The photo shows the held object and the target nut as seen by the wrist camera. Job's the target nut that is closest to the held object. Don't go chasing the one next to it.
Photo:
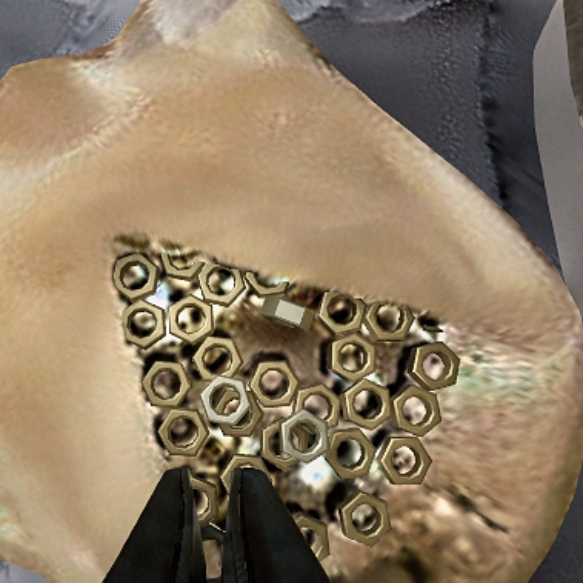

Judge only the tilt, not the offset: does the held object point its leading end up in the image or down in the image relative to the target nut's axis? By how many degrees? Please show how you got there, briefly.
Leading end at (210, 557)
10 mm back along its center line: (209, 563)
If it were straight, that would be at (211, 575)
The difference has a component of 11.0 px up in the image
At about 8.44 px/mm, that's 11.0 / 8.44 = 1.3 mm
Its rear end leans asin(1.3 / 10) = 7° that way, so its leading end points down in the image
=> Down, 7°

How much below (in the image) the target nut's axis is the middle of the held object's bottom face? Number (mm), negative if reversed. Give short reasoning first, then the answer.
Leading end at (210, 557), target nut at (246, 479)
Gap along the axis ≈ 21.7 mm
Pushed straight on, it lands at (207, 528)
Its miss has a component of 48.0 px down in the image
Scale that way ≈ 6.17 px/mm
Offset = 48.0 / 6.17 = 7.8 mm
=> 7.8

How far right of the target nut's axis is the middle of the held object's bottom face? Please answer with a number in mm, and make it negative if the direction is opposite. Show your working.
Leading end at (210, 557), target nut at (246, 479)
Gap along the axis ≈ 21.7 mm
Pushed straight on, it lands at (207, 528)
Its miss has a component of 39.4 px left
Scale that way ≈ 5.88 px/mm
Offset = 39.4 / 5.88 = 6.7 mm
=> -6.7

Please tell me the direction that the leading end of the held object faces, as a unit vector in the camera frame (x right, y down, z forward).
[0.02, 0.32, 0.95]

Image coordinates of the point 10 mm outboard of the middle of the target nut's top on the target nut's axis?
(251, 487)

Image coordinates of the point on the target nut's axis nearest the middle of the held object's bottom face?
(257, 498)
